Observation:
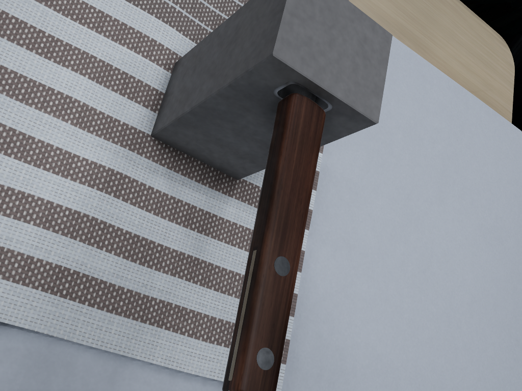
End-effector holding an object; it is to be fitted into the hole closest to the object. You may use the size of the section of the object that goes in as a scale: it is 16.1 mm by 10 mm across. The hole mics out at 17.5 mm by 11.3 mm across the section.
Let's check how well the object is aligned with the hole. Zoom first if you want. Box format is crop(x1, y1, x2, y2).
crop(180, 30, 390, 240)
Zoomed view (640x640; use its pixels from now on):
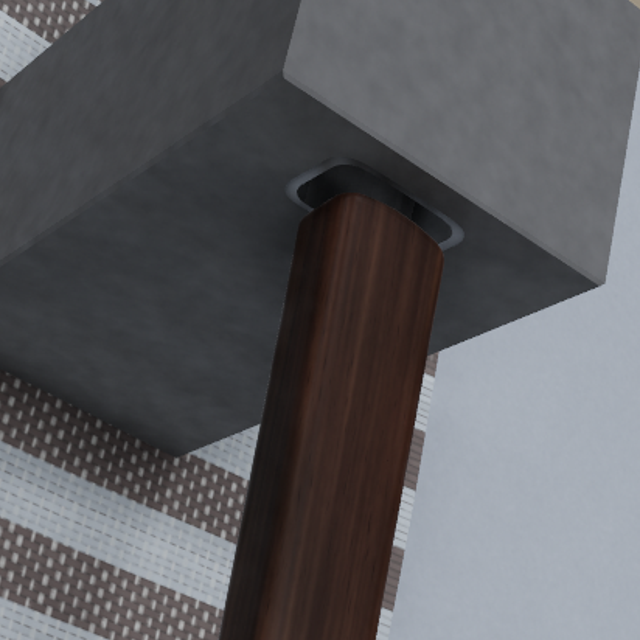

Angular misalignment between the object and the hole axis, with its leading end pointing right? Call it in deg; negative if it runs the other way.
-1.5

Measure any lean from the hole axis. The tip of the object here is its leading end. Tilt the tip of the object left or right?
Right

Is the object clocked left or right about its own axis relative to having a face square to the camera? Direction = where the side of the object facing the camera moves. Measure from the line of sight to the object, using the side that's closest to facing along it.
right

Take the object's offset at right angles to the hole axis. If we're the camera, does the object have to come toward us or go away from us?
away from us

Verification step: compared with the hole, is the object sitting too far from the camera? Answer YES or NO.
NO

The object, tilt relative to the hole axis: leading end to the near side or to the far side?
far side

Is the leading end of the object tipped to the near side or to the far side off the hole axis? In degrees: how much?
3.9° to the far side

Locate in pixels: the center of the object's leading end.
(375, 225)

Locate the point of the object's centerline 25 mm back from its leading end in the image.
(339, 413)

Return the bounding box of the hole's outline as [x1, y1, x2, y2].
[297, 165, 452, 257]

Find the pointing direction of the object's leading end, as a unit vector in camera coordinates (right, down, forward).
[0.19, -0.88, 0.45]

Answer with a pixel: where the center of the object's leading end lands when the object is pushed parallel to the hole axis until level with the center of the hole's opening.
(380, 201)

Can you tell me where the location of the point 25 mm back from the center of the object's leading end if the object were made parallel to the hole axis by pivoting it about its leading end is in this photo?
(331, 419)

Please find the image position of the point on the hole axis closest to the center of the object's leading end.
(369, 236)
